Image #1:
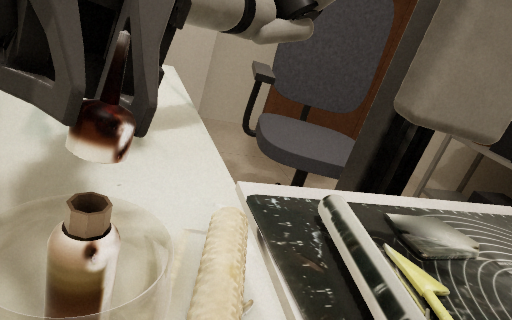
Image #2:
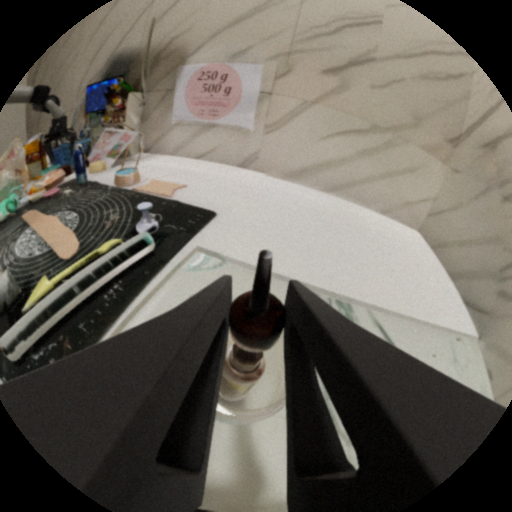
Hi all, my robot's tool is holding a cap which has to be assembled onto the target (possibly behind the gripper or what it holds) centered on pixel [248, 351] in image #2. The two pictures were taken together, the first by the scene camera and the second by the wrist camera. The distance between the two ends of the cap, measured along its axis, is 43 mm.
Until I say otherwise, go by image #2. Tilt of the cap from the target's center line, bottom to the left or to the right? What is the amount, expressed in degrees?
right, 5°
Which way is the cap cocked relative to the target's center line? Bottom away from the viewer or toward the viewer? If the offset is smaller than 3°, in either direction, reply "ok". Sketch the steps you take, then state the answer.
Bottom at (255,330)
30 mm back along its center line: (261,285)
If it were straight, that would be at (273,279)
The difference has a component of 8.5 px toward the viewer
At about 2.38 px/mm, that's 8.5 / 2.38 = 3.6 mm
Its back end leans asin(3.6 / 30) = 7° that way, so its bottom points away from the viewer
=> away
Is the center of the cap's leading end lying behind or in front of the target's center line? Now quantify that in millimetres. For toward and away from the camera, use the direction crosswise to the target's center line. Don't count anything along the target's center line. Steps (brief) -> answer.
Image #2: bottom at (255,330), target at (248,351)
Image #1: bottom at (97,153), target at (89,203)
Let g be the gap along the axis, d the offset away from image #2's camera, and s the offset to the right in image #2
s ≈ -0.3 mm
In image #2 it looks 8.9 mm out along the axis: 0.44 g + 0.9 d = 8.9
In image #1 it looks 17.3 mm out along the axis: 0.82 g - 0.57 d + 0.01 s = 17.3
Solving: g = 20.9 mm, d = -0.3 mm
=> in front, 0.3 mm
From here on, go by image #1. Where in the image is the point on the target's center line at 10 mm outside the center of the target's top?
(92,180)
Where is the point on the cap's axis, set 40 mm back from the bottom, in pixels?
(124,40)
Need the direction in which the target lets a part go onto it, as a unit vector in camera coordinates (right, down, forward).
[-0.29, 0.88, 0.39]
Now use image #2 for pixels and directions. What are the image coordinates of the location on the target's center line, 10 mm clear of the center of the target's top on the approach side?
(251,342)
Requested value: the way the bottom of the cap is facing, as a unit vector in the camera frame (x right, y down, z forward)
[-0.06, 0.72, 0.69]
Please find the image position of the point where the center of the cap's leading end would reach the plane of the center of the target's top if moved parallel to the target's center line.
(247,351)
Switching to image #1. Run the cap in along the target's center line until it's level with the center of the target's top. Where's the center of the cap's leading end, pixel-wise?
(90,202)
